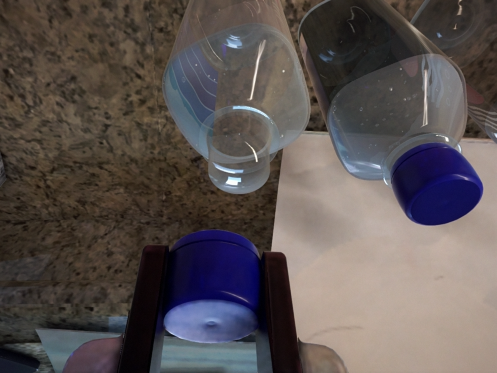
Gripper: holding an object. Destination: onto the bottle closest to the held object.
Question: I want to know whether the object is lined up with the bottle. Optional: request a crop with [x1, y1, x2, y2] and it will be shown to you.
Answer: [100, 80, 390, 370]
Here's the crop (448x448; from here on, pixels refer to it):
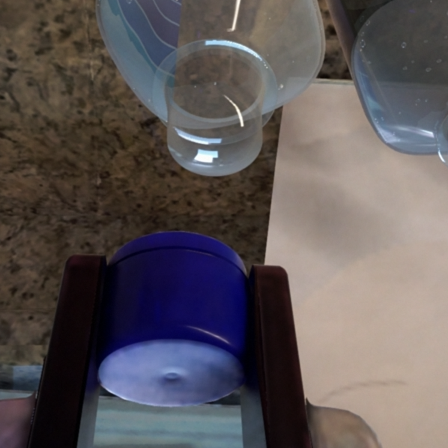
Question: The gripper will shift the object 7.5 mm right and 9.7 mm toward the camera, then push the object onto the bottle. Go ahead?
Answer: Yes. It's already straight, so go ahead.
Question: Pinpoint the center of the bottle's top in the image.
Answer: (214, 142)
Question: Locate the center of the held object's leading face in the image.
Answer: (177, 273)
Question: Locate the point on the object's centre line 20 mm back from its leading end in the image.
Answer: (172, 366)
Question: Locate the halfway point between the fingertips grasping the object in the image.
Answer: (176, 283)
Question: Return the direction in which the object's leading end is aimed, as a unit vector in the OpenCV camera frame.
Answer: [-0.03, -0.68, 0.73]
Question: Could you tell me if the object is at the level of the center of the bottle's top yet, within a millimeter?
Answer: No
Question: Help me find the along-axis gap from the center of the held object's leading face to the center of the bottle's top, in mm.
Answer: 30.8 mm
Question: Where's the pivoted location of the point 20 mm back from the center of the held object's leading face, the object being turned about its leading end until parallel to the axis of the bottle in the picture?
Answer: (171, 366)
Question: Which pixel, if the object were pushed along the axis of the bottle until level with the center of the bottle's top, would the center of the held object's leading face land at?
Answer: (183, 170)
